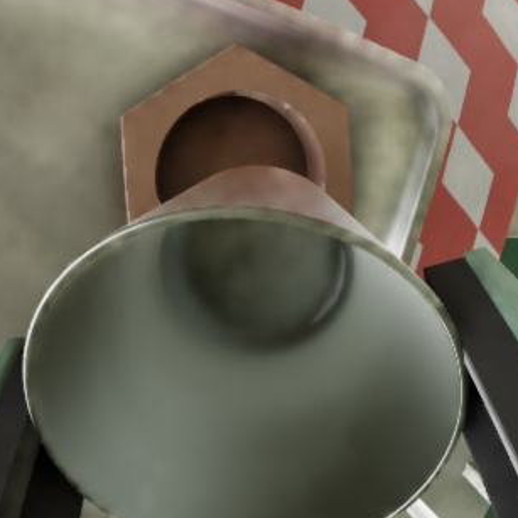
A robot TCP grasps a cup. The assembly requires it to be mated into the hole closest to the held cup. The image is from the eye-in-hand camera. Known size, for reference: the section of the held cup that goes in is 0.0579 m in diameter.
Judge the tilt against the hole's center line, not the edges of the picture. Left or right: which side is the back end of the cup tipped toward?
Left

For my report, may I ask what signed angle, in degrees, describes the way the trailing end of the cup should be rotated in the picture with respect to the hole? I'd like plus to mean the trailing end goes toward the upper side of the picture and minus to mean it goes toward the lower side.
+6.1°

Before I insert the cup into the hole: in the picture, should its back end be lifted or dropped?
Lifted

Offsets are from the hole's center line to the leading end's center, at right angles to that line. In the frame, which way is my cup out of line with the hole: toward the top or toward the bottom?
bottom

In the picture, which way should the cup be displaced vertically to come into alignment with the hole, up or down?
Up

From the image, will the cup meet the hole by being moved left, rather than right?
No

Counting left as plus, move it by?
-2.6 mm
